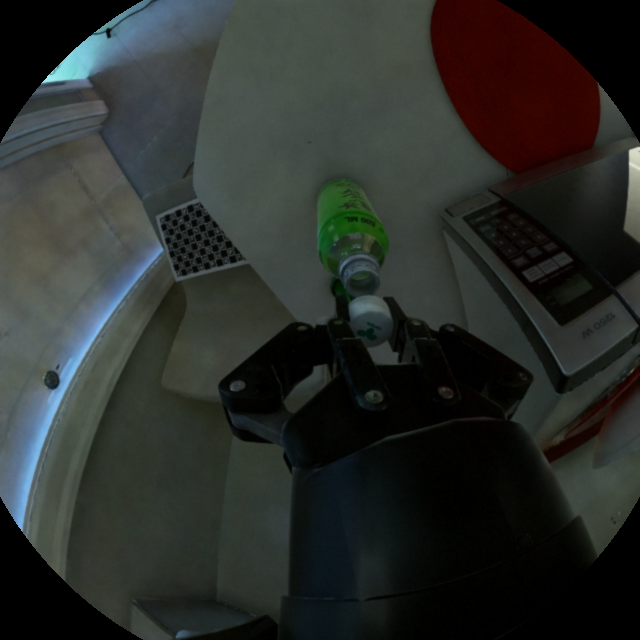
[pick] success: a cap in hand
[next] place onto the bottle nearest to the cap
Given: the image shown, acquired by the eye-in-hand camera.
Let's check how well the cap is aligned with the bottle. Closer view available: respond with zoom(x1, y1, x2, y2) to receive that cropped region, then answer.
zoom(310, 250, 430, 370)
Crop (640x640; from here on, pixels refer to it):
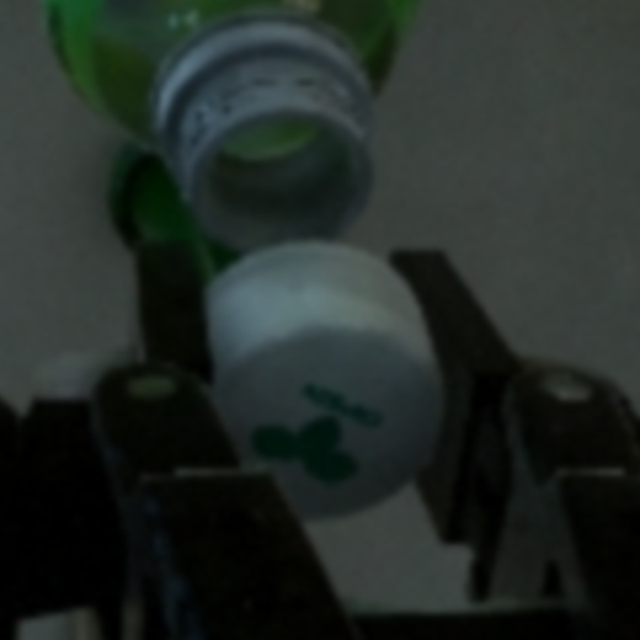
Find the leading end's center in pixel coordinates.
(301, 340)
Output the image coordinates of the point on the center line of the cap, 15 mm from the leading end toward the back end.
(318, 419)
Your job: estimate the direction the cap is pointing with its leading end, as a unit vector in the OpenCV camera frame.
[0.01, -0.61, 0.79]
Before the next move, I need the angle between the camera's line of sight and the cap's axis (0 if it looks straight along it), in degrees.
37 degrees
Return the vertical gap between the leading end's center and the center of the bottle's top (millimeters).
26.1 mm
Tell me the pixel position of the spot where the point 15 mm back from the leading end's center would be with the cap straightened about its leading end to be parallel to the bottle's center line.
(319, 430)
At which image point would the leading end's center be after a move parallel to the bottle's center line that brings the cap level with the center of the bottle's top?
(274, 210)
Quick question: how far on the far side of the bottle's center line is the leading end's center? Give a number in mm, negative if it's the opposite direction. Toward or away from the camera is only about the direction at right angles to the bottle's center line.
3.7
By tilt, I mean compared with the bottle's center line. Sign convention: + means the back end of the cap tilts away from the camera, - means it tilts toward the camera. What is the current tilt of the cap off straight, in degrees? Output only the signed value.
-6
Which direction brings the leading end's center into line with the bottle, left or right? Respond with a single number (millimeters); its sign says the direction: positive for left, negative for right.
-1.7
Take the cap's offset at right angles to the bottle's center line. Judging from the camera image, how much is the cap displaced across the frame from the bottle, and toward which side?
1.7 mm toward the left
